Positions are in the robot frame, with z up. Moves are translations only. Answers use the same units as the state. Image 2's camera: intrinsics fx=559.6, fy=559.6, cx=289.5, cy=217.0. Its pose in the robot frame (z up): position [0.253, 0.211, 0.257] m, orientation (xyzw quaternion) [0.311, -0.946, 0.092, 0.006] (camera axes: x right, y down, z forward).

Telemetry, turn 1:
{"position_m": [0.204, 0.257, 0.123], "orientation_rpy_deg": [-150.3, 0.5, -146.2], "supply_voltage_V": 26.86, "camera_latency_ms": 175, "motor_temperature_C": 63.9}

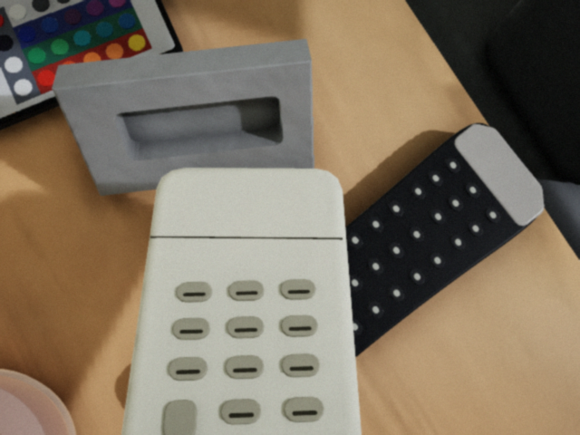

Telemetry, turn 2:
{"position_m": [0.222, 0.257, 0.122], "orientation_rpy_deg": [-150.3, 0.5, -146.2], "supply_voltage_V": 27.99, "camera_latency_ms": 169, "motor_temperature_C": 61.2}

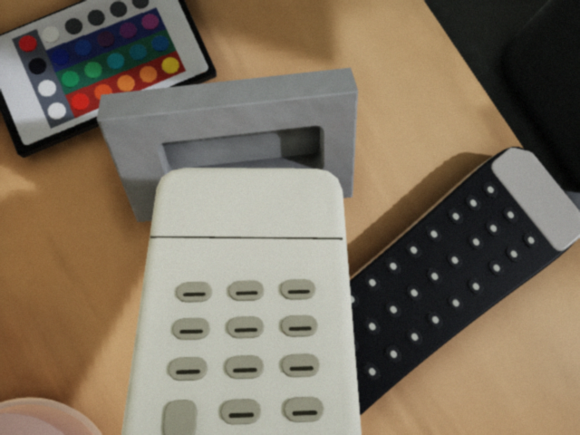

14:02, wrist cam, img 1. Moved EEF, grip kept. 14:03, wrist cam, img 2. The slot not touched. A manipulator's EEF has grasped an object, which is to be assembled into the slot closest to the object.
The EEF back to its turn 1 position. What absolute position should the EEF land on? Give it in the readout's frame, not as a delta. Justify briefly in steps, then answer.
Now at [0.222, 0.257, 0.122]
Move by [-0.018, 0.000, 0.001]
x: 0.222 - 0.018 = 0.204
y: 0.257 + 0.000 = 0.257
z: 0.122 + 0.001 = 0.123
Final answer: [0.204, 0.257, 0.123]
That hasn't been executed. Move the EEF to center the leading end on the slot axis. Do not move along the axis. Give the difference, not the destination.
[-0.002, 0.004, -0.007]
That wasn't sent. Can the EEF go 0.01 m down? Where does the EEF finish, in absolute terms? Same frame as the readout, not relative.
[0.222, 0.257, 0.112]
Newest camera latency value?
169 ms
